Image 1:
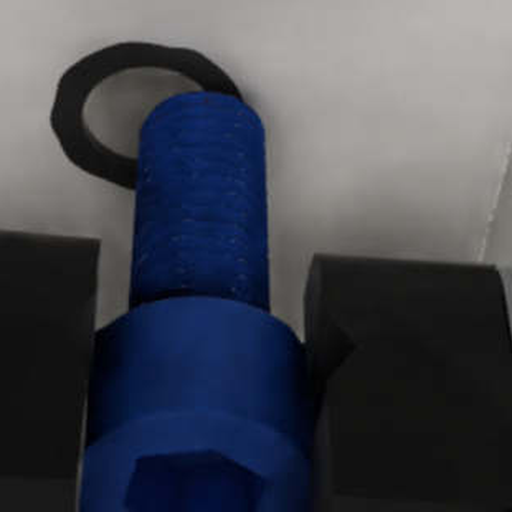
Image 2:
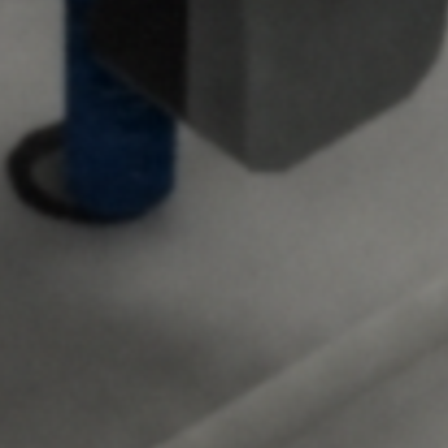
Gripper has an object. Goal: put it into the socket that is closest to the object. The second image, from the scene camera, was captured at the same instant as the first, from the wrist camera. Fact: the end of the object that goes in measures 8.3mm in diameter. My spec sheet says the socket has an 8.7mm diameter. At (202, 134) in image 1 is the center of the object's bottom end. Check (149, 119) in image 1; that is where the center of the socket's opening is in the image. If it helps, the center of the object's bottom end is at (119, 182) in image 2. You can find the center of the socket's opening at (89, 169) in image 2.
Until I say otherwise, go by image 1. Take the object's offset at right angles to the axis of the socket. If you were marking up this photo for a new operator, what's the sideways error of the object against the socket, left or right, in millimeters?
Right, 3.5 mm

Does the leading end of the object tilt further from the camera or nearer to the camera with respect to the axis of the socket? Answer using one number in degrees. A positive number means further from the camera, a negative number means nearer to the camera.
0
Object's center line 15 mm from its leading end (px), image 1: (197, 302)
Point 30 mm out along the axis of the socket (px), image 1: (125, 500)
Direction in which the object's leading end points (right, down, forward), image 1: [0.00, -0.60, 0.80]
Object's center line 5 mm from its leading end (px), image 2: (120, 130)
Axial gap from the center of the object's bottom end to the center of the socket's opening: 0.0010 m
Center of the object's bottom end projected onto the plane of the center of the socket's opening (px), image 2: (118, 192)
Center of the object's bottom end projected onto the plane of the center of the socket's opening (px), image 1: (202, 124)

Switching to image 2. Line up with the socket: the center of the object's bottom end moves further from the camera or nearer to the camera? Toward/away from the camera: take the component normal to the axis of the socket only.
Further
